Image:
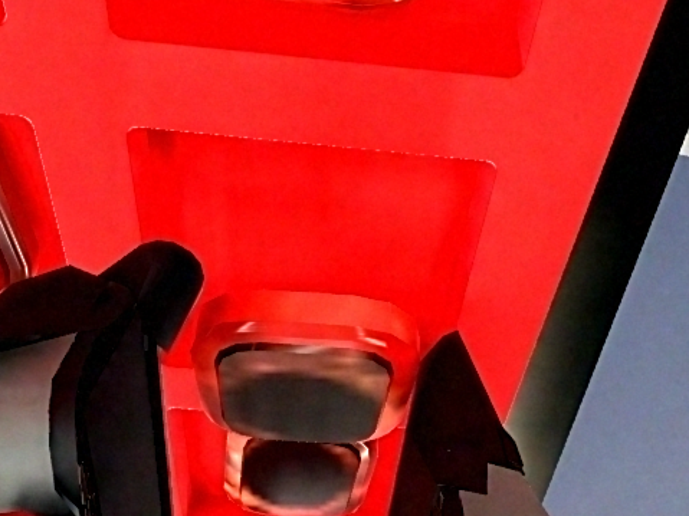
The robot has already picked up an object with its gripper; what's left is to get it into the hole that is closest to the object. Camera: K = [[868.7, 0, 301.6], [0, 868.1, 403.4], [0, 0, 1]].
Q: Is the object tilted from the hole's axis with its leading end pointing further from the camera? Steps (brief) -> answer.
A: If it were straight, the object would be seen about 49° from end-on
It's seen about 62° from end-on
Its back end leans 62 - 49 = 13° further from the camera, so its leading end points nearer to the camera
Answer: No

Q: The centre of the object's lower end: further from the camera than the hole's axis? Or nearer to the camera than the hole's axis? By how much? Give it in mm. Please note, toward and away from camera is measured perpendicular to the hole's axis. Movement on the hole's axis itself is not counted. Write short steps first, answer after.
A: Leading end at [305, 346], hole at [305, 279]
Gap along the axis ≈ 11.5 mm
Pushed straight in, it lands at [309, 293]
Its miss has a component of 13.6 px further from the camera
Scale that way ≈ 4.37 px/mm
Offset = 13.6 / 4.37 = 3.1 mm
Answer: 3.1 mm further
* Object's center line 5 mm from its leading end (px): [303, 375]
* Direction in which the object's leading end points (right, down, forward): [0.06, -0.91, 0.41]
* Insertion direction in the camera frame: [0.06, -0.80, 0.60]
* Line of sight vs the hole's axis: 45°
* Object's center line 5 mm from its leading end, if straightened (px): [303, 371]
